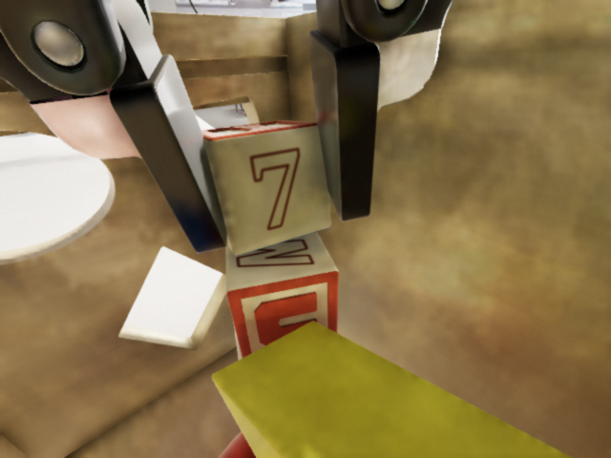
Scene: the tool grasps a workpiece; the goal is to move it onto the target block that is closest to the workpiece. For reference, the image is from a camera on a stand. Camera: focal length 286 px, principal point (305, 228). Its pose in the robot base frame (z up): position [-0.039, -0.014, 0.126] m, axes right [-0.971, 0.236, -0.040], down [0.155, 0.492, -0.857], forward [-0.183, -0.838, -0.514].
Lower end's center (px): (268, 225)
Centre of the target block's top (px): (275, 248)
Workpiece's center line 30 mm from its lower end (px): (253, 127)
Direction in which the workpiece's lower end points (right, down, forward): [0.09, 0.90, 0.42]
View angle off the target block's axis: 56°
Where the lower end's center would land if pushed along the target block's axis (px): (269, 232)

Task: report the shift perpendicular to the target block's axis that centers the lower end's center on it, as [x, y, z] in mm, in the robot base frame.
[-0.6, 9.8, 0.0]

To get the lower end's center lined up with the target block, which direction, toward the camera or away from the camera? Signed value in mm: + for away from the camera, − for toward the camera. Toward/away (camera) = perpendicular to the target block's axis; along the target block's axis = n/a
-9.7

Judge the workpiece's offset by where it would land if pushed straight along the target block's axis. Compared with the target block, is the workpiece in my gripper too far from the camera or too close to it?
It's too far from the camera.

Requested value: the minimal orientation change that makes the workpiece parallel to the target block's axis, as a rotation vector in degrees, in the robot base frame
[-7, -1, 0]

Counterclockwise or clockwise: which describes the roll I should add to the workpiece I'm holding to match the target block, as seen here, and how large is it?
Clockwise, 14°.

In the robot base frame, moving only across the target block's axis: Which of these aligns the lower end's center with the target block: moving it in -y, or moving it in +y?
+y

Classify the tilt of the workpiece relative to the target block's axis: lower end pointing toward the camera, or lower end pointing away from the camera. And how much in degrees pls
Toward, 7°

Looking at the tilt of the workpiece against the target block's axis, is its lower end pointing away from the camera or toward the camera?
Toward

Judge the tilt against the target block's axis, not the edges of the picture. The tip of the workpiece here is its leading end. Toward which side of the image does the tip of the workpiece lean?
Right

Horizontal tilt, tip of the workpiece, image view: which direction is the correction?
Left

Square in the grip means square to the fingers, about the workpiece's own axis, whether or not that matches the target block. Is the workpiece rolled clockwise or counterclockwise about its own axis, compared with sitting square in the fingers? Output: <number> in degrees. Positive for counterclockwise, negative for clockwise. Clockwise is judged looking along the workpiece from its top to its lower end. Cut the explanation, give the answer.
+19

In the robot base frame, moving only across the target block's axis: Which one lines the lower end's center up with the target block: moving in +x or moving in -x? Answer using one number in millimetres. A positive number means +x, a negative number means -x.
-0.6
